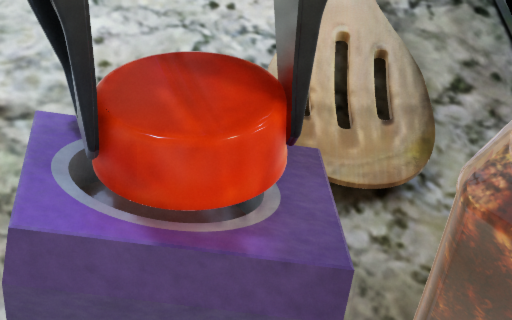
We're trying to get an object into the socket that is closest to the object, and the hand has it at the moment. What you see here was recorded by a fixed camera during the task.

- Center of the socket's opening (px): (167, 178)
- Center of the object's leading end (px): (190, 158)
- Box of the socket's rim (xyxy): [68, 139, 263, 223]
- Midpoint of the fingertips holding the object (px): (198, 147)
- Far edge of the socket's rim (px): (173, 142)
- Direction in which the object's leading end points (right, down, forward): [-0.01, 0.86, 0.51]
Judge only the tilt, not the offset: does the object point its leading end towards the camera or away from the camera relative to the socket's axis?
Away
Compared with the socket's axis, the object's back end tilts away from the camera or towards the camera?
Towards
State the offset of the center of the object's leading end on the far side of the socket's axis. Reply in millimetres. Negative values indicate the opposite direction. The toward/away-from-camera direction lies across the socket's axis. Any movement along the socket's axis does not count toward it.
2.1
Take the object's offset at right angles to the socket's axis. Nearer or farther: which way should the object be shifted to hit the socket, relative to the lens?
Nearer
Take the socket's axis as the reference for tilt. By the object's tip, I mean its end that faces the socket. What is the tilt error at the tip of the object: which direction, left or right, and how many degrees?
Right, 9°
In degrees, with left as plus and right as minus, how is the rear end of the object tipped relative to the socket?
+9°
